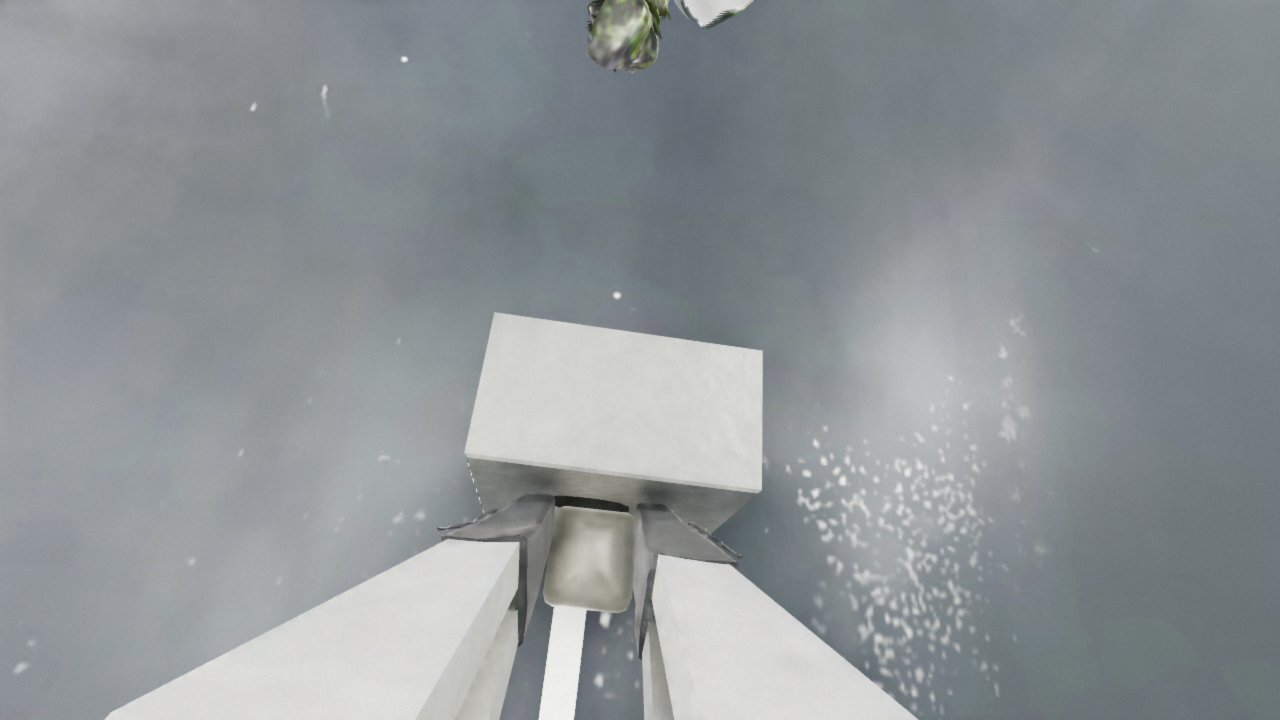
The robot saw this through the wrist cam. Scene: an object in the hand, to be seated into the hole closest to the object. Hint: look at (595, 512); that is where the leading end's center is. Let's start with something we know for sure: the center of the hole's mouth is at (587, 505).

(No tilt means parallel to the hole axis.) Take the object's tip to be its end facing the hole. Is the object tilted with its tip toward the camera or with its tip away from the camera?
It's tilted 6° with its tip away from the camera.
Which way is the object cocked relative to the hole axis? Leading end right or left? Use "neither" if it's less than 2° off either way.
neither
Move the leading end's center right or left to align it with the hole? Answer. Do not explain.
Left
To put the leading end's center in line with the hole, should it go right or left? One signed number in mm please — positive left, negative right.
1.9
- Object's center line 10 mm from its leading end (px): (590, 560)
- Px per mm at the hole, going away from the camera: 1.2
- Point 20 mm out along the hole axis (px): (575, 605)
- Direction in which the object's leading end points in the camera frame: [0.06, -0.84, 0.54]
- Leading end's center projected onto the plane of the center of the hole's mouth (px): (596, 505)
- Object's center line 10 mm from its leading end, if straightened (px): (590, 561)
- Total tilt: 6°
